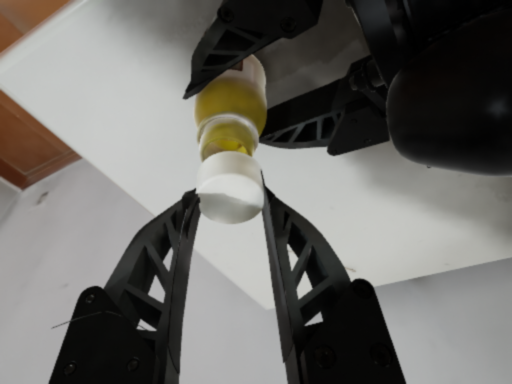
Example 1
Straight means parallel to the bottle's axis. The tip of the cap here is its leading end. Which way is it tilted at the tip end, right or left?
left
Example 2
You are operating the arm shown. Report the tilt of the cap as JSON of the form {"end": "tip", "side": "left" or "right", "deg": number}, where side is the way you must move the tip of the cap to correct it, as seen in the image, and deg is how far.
{"end": "tip", "side": "right", "deg": 3}
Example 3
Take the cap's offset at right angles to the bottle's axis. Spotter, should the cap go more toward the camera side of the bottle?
Yes
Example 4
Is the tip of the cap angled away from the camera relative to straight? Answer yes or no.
yes
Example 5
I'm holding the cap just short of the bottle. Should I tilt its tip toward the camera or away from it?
Toward the camera.
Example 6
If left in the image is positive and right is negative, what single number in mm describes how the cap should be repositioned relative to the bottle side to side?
+2 mm
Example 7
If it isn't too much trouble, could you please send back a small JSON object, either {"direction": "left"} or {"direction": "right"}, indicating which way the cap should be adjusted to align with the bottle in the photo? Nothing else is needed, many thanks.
{"direction": "left"}
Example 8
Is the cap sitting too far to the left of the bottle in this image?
No
